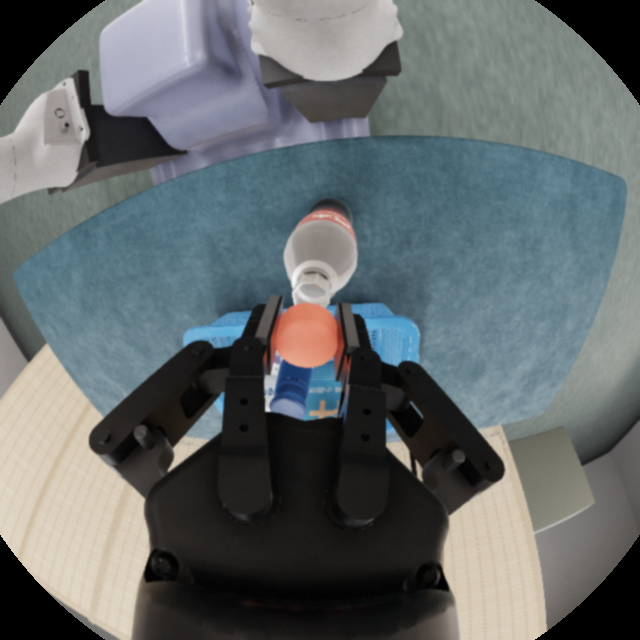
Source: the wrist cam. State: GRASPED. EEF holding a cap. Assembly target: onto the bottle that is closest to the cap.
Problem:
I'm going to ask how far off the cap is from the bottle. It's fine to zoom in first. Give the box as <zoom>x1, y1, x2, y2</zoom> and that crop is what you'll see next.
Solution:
<zoom>240, 250, 370, 380</zoom>
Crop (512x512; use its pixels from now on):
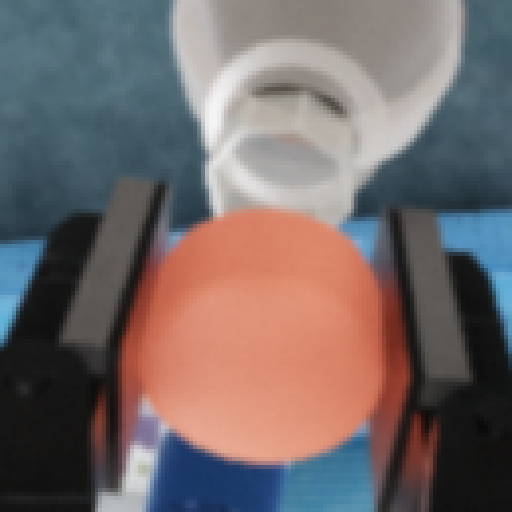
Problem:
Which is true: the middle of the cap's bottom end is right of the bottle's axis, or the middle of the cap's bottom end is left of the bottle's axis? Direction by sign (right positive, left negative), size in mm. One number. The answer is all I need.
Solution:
1.5
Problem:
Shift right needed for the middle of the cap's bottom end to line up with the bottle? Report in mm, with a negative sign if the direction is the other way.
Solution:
-1.5
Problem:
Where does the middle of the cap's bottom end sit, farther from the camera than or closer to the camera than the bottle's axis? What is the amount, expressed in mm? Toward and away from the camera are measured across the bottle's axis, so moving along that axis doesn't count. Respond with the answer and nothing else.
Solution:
2.3 mm closer
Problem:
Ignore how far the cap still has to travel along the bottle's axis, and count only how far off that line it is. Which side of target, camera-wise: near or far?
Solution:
Near.
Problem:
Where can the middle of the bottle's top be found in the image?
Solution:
[279, 190]
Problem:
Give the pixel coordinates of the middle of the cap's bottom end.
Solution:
[267, 298]
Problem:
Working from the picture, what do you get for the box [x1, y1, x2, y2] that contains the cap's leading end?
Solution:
[157, 202, 379, 383]
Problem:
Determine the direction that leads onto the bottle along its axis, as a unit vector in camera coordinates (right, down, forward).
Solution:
[0.08, -0.57, 0.82]
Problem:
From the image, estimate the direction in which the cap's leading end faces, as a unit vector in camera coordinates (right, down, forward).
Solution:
[0.02, -0.57, 0.82]
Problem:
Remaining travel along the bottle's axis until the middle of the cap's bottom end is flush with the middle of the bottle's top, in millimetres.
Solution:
31.5 mm
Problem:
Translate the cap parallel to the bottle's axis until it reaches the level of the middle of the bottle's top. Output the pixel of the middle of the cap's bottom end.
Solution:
[291, 179]
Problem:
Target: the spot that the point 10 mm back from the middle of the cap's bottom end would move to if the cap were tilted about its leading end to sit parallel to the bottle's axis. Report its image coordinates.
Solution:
[258, 346]
